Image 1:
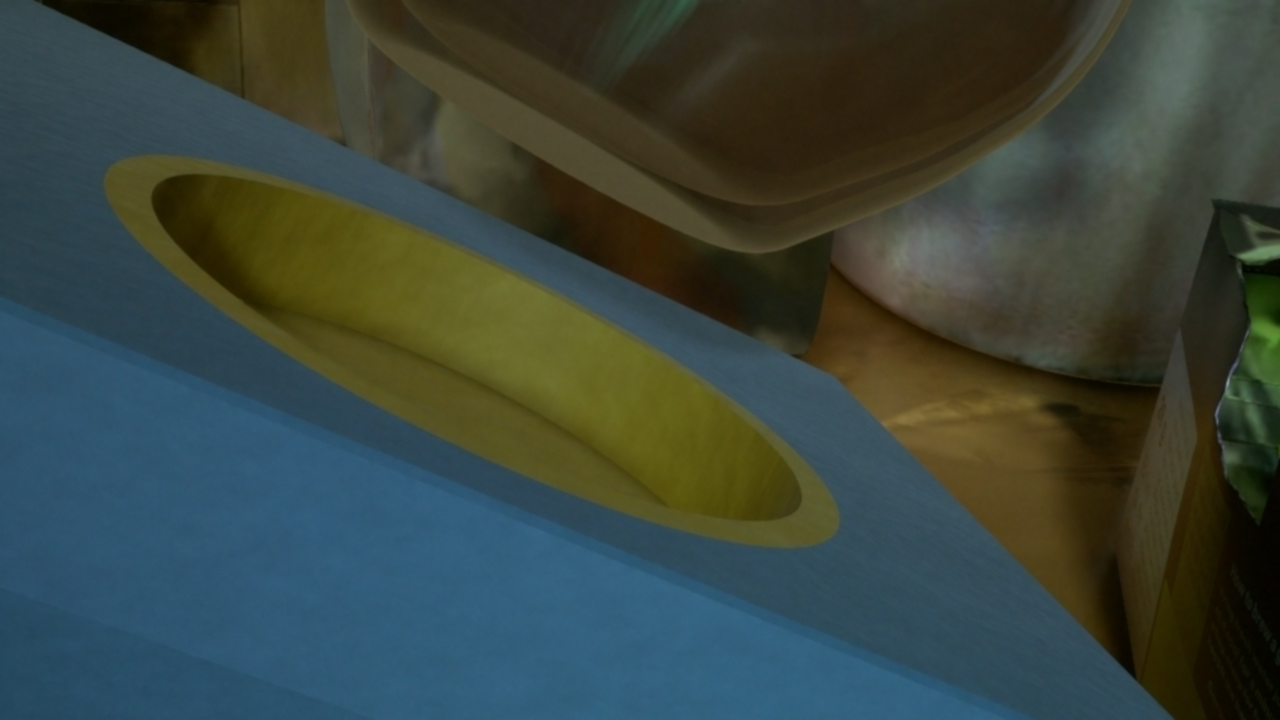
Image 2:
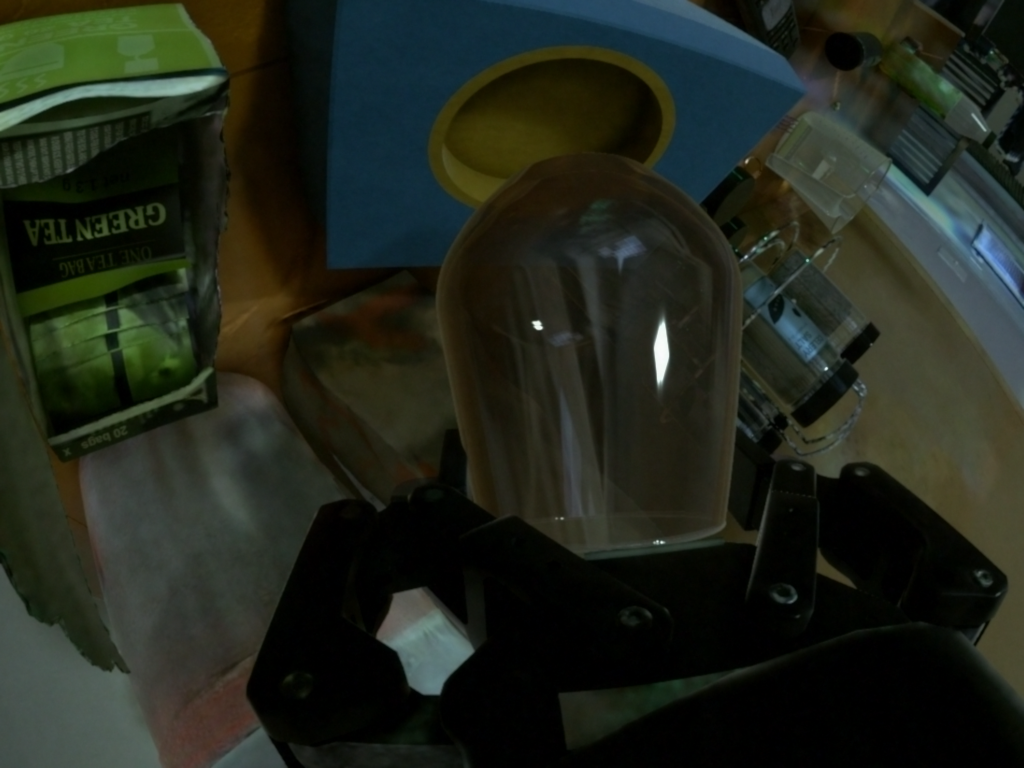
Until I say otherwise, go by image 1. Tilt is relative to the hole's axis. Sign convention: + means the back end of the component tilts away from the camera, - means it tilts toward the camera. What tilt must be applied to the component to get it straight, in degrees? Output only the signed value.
-10

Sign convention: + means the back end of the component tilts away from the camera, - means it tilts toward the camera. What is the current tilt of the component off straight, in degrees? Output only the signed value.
+10

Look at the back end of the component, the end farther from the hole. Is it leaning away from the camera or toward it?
Away

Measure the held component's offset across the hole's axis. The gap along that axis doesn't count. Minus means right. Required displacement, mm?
-3.0 mm

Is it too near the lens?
Yes

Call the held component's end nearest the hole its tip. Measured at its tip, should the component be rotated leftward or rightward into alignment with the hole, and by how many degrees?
Rightward, 3°

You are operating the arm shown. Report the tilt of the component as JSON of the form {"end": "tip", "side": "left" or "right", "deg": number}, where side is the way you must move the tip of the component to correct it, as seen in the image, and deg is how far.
{"end": "tip", "side": "right", "deg": 3}

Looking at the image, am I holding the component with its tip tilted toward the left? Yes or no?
Yes
